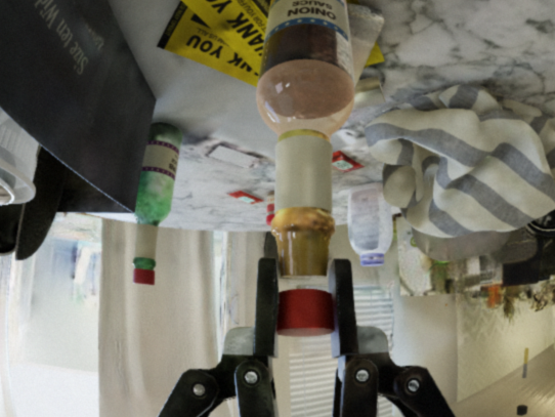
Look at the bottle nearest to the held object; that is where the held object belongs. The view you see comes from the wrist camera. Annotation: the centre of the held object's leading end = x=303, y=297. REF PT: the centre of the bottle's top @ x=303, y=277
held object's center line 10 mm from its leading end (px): x=303, y=321
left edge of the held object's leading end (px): x=273, y=297
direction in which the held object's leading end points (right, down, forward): [-0.05, -0.85, 0.52]
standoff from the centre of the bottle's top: 8 mm
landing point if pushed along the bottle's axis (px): x=302, y=277
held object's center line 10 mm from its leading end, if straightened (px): x=303, y=321
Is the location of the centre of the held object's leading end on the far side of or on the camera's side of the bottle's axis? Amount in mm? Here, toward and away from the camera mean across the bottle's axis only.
Unclear from this view: probably between 9 mm to the camera's side and 13 mm to the far side. I'd look again from closer, or from another side.
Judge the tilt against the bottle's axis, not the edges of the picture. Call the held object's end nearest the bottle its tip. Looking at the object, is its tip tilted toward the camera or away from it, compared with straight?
away
